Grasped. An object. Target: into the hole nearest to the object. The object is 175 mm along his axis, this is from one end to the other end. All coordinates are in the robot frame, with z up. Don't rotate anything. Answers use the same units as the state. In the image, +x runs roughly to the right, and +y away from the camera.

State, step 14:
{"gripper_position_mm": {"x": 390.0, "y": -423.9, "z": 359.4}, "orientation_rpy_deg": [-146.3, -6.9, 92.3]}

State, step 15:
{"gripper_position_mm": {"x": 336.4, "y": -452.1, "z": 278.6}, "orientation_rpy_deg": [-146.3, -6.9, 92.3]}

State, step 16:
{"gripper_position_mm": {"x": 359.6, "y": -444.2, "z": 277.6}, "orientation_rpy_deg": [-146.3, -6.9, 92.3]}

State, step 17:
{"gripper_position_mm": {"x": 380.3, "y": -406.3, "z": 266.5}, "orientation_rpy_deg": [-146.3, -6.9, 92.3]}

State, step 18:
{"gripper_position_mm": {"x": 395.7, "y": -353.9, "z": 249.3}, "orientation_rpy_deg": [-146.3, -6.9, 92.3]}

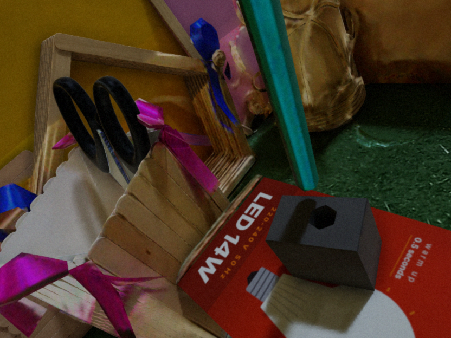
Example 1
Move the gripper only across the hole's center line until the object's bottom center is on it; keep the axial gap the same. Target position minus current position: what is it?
{"x": 0.6, "y": -9.5, "z": 0.0}

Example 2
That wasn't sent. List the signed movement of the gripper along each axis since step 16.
{"x": 36.1, "y": 90.3, "z": -28.3}
